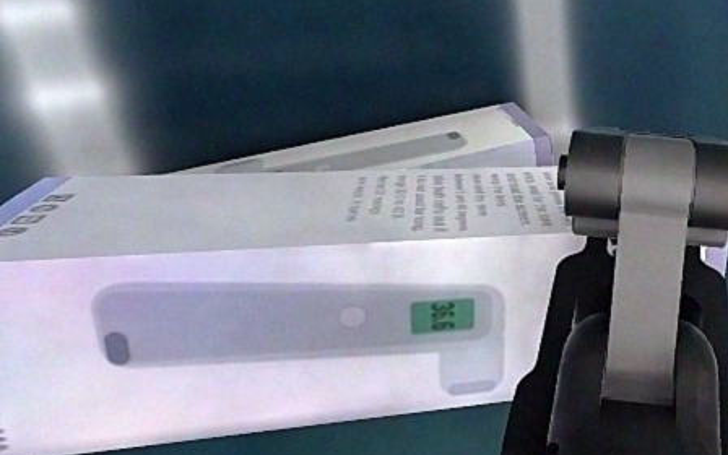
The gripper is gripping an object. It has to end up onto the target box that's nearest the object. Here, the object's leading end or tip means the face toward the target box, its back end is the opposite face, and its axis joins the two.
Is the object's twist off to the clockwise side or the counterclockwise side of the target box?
clockwise
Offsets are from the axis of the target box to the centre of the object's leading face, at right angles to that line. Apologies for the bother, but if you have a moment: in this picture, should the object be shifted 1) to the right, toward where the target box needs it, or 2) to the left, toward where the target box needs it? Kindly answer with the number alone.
2
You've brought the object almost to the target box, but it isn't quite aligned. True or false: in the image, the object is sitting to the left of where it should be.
False
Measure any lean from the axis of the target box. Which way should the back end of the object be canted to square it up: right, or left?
It should be canted right.
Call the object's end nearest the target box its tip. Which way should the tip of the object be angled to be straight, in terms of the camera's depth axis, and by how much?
Toward the camera, 2°
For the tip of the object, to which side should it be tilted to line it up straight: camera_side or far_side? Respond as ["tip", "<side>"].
["tip", "camera_side"]
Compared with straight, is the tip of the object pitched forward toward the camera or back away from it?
The tip is pitched back away from the camera.
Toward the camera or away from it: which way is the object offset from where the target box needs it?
Toward
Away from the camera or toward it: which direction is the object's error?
Toward the camera.
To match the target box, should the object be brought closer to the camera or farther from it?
Farther
